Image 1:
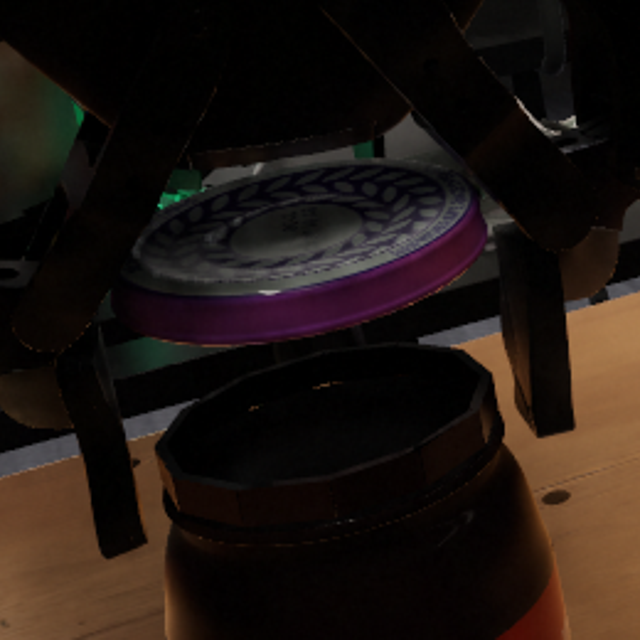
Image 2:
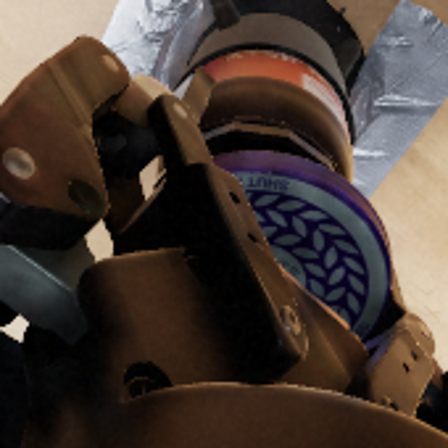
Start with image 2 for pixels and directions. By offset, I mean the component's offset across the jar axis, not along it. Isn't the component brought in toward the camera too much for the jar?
Yes
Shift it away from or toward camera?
Away
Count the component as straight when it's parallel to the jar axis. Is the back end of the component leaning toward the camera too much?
No
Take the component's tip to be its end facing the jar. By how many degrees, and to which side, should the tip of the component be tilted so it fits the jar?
2° to the left
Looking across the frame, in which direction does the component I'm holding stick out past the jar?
To the right.
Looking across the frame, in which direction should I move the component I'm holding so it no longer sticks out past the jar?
To the left.
